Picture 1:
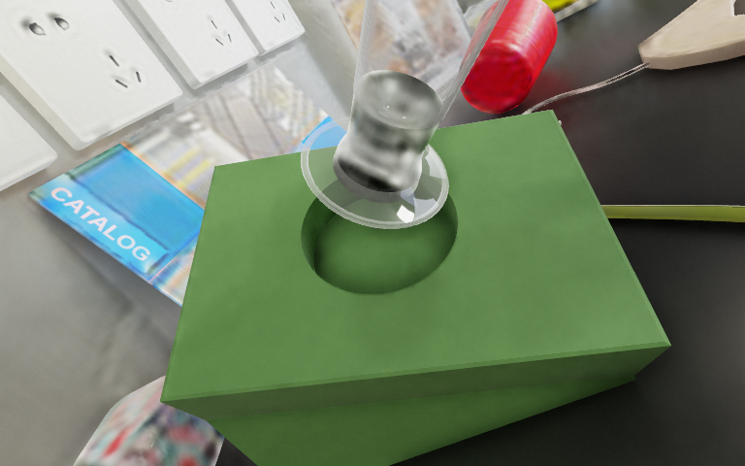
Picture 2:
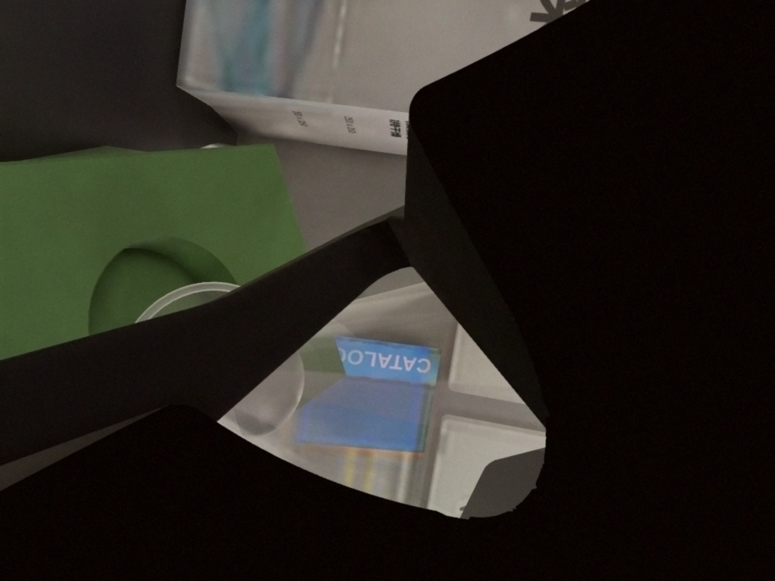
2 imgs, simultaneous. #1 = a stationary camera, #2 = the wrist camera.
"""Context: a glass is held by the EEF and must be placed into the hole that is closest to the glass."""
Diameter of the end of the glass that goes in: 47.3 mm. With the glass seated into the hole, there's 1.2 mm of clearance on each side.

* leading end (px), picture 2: [214, 373]
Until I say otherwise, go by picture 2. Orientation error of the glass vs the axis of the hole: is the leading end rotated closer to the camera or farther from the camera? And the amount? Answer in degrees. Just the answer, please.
farther, 22°
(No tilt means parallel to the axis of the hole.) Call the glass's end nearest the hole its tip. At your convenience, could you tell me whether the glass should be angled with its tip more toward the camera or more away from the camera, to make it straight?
Toward
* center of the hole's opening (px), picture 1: [377, 223]
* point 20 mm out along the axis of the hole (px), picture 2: [230, 315]
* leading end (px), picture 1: [376, 169]
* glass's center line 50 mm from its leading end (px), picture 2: [302, 389]
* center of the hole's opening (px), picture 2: [180, 326]
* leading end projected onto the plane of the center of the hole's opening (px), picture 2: [190, 376]
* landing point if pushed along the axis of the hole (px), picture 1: [380, 189]
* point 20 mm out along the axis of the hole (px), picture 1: [366, 180]
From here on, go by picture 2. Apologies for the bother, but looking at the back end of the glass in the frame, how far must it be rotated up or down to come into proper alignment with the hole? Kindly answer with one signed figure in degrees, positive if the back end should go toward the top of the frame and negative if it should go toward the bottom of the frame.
+5°
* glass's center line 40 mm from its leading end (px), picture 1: [415, 51]
